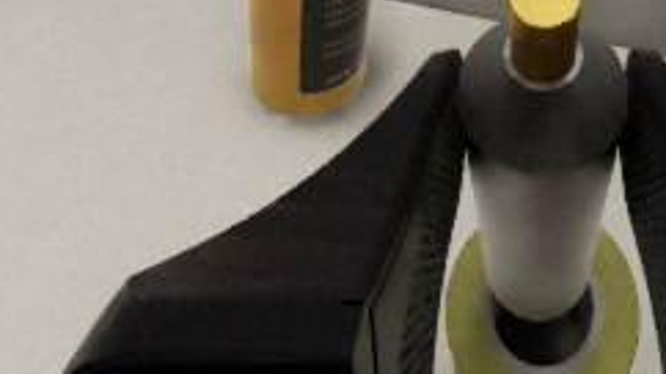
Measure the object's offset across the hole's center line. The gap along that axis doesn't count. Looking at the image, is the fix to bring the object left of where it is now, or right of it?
The fix is to bring it right.
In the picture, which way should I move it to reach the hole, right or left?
right
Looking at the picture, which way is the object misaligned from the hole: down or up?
Up
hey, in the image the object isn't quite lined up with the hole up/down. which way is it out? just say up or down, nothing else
up
